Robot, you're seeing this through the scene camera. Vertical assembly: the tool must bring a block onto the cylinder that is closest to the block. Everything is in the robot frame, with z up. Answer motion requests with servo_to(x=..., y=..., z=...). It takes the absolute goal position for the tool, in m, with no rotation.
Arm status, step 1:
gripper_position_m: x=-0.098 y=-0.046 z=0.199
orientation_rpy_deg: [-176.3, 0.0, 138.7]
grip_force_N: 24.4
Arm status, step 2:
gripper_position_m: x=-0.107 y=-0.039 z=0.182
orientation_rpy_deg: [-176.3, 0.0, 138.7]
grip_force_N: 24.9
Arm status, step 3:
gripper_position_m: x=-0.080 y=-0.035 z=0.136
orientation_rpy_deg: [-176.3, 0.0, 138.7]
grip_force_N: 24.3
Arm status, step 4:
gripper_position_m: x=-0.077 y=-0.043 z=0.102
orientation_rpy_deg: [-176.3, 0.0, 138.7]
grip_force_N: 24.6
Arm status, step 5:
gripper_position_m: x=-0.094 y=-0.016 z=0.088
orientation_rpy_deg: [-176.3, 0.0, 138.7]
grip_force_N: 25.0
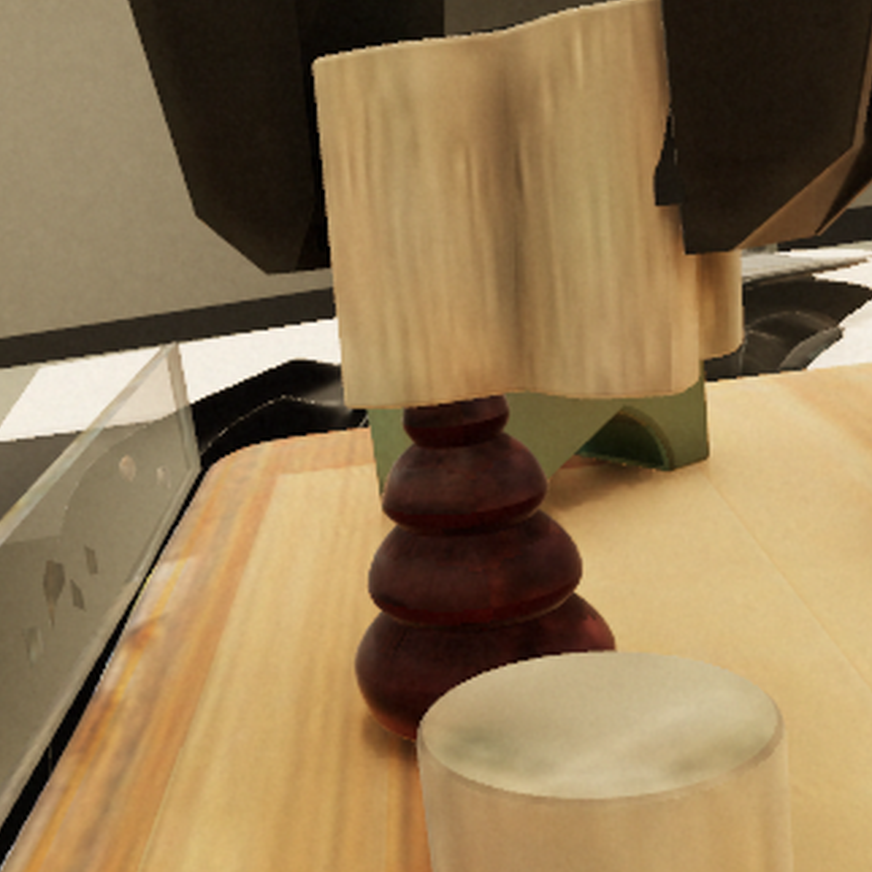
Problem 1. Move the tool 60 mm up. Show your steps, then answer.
Now at x=-0.094 y=-0.016 z=0.088
Move by x=0.000 y=0.000 z=0.060
x: -0.094 + 0.000 = -0.094
y: -0.016 + 0.000 = -0.016
z: 0.088 + 0.060 = 0.148
So: servo_to(x=-0.094, y=-0.016, z=0.148)
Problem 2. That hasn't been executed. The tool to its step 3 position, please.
servo_to(x=-0.080, y=-0.035, z=0.136)
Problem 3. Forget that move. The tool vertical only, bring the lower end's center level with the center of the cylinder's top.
servo_to(x=-0.094, y=-0.016, z=0.059)
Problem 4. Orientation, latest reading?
[-176.3, 0.0, 138.7]
